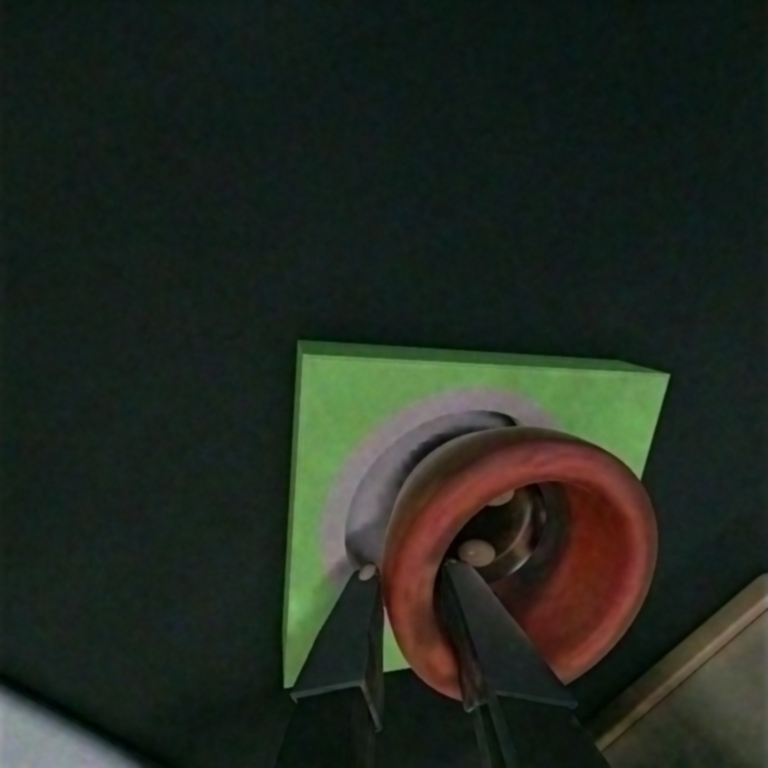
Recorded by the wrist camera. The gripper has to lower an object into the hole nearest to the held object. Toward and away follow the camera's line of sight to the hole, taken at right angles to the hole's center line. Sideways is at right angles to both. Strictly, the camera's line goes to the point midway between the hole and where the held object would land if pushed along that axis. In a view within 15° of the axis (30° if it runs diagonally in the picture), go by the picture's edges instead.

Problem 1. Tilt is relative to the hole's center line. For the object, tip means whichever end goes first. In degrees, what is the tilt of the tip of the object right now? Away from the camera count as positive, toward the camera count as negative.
+3°

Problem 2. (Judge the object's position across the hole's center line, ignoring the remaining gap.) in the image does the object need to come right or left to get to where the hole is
left

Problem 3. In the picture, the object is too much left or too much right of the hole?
Too much right

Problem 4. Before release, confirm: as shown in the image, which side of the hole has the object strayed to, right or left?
Right
